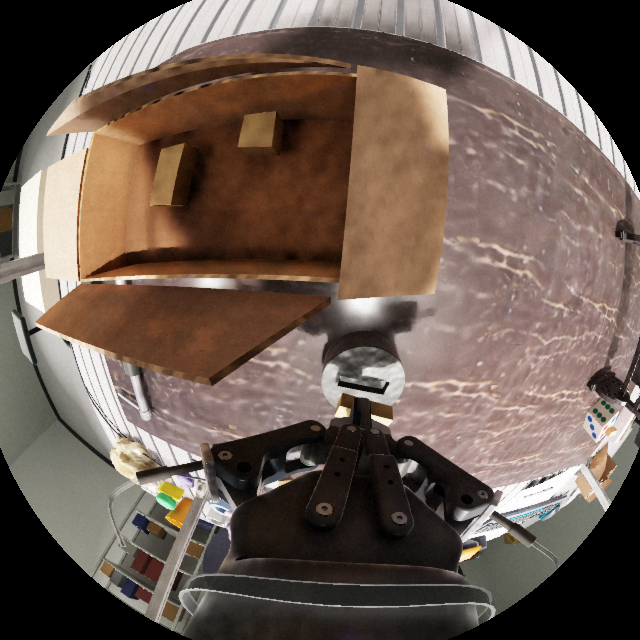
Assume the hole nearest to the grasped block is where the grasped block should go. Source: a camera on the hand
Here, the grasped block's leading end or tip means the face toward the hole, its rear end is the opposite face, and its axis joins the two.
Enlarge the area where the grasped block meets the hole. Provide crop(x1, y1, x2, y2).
crop(320, 350, 420, 450)
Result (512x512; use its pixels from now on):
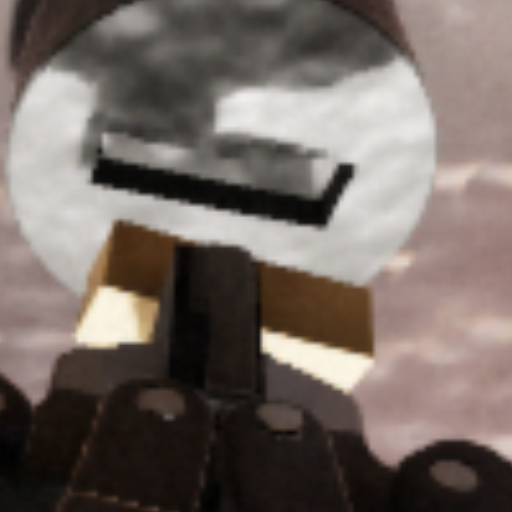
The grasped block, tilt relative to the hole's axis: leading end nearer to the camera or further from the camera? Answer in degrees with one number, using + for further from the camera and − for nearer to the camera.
-4
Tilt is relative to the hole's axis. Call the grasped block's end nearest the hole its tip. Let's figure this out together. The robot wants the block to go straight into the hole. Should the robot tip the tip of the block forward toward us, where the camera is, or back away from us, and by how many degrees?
Back away from us, 4 degrees.
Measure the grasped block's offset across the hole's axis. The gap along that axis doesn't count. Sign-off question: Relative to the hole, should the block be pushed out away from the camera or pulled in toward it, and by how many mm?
In toward the camera, 4 mm
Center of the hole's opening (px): [223, 175]
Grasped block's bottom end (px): [230, 281]
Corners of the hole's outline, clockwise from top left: [107, 115], [358, 165], [330, 230], [87, 183]
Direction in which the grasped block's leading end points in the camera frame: [0.21, -0.41, 0.89]
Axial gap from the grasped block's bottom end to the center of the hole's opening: 23 mm
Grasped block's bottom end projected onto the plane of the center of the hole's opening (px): [223, 193]
